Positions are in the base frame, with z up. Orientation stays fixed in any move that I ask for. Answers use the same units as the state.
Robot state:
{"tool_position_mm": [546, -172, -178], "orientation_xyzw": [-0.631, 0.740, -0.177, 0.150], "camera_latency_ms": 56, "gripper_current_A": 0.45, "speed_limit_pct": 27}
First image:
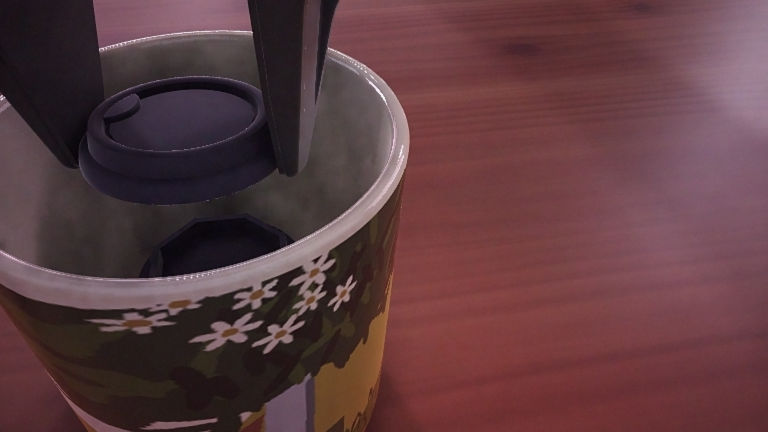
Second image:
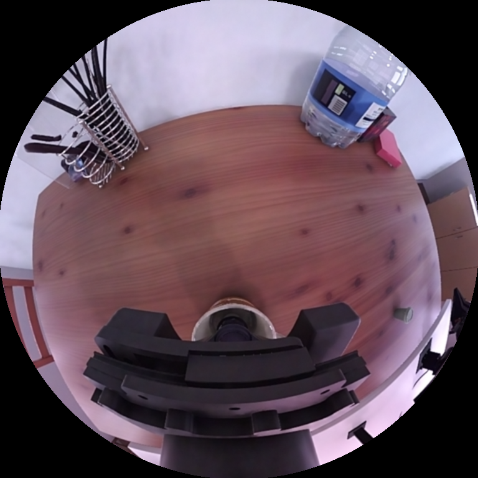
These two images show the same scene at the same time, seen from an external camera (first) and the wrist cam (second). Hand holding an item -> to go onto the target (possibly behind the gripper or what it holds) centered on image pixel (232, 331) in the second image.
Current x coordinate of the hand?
546 mm
